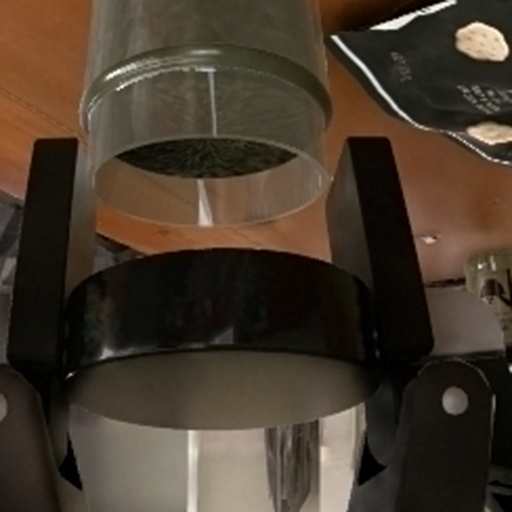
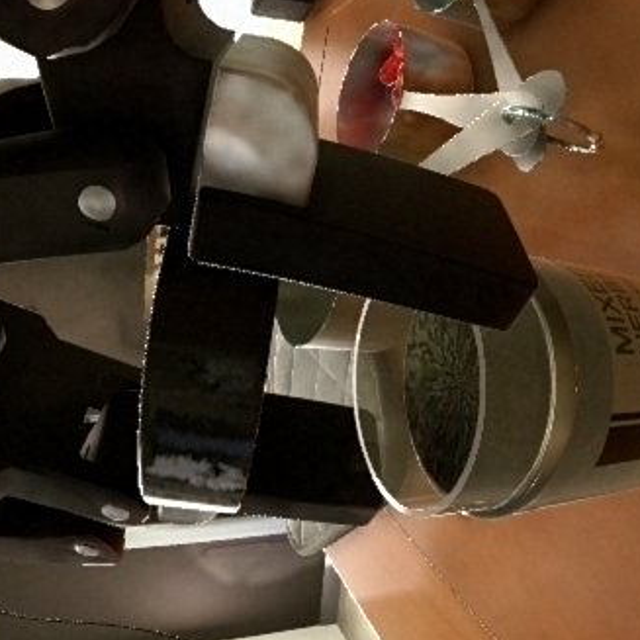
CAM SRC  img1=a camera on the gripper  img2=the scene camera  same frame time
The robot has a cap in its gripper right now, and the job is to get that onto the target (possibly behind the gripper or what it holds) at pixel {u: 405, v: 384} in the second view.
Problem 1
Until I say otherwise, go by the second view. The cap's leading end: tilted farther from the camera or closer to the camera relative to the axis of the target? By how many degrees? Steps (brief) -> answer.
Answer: If it were straight, the cap would be seen about 77° from end-on
It's seen about 85° from end-on
Its rear end leans 85 - 77 = 8° farther from the camera, so its leading end points closer to the camera
Final answer: 8° closer
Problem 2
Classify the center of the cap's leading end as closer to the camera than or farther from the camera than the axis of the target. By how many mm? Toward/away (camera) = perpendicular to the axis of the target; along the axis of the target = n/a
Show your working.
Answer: The second view: leading end at (252, 349), target at (405, 384)
The first view: leading end at (219, 318), target at (206, 189)
Let g be the gap along the axis, d the offset away from the second view's camera, and s the offset downward in the second view
s ≈ -5.2 mm
In the second view it looks 20.8 mm out along the axis: 0.88 g + 0.48 d + 0.02 s = 20.8
In the first view it looks 18.8 mm out along the axis: 0.93 g - 0.26 d + 0.27 s = 18.8
Solving: g = 22.4 mm, d = 2.5 mm
Final answer: 2.5 mm farther
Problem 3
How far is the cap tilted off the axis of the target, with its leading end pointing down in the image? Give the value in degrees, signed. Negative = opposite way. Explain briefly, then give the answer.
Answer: Leading end at (252, 349)
10 mm back along its center line: (181, 339)
If it were straight, that would be at (180, 350)
The difference has a component of 11.0 px up in the image
At about 7.43 px/mm, that's 11.0 / 7.43 = 1.5 mm
Its rear end leans asin(1.5 / 10) = 9° that way, so its leading end points down in the image
Final answer: 9
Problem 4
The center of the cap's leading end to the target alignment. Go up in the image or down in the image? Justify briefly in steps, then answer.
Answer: Leading end at (252, 349), target at (405, 384)
Gap along the axis ≈ 22.5 mm
Pushed straight on, it lands at (397, 350)
Its miss has a component of 34.3 px up in the image
Scale that way ≈ 6.6 px/mm
Offset = 34.3 / 6.6 = 5.2 mm
Final answer: Down
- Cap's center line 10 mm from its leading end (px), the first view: (220, 384)
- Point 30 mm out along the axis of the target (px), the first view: (206, 372)
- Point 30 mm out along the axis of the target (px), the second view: (201, 389)
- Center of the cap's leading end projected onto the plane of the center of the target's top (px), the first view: (218, 176)
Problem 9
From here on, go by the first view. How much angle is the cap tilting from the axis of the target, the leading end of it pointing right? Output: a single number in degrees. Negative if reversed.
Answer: 0
